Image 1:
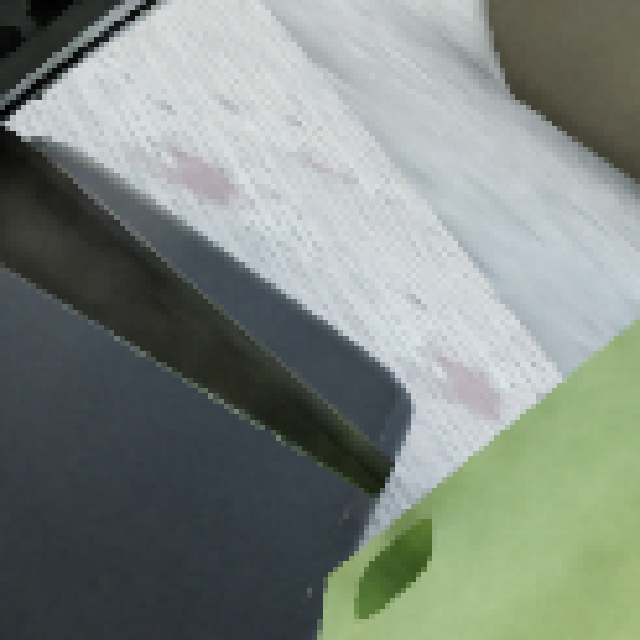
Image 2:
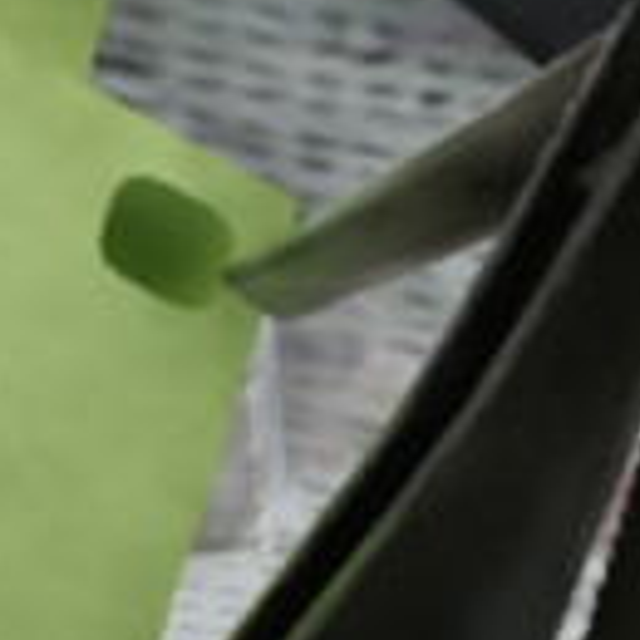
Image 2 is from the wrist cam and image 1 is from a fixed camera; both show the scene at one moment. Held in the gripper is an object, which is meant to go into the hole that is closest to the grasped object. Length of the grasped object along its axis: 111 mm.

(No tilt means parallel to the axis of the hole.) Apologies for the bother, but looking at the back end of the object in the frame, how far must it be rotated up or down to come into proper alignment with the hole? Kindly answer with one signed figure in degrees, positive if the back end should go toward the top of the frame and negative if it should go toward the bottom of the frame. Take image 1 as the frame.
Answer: +7.2°
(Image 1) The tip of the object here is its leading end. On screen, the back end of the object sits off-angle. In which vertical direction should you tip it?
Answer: Up
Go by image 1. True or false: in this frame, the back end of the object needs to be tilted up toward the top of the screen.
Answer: True
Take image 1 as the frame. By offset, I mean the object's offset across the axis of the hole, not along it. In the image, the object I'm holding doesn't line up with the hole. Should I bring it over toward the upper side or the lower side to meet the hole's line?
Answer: lower
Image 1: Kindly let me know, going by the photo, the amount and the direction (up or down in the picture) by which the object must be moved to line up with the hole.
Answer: Down, 3.8 mm
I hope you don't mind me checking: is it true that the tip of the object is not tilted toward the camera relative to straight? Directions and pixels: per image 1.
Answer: No
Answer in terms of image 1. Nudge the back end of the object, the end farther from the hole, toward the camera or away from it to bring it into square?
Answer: Toward the camera
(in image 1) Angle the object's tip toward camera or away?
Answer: away
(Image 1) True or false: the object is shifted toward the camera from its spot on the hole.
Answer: False
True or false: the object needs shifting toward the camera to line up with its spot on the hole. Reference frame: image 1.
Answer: True
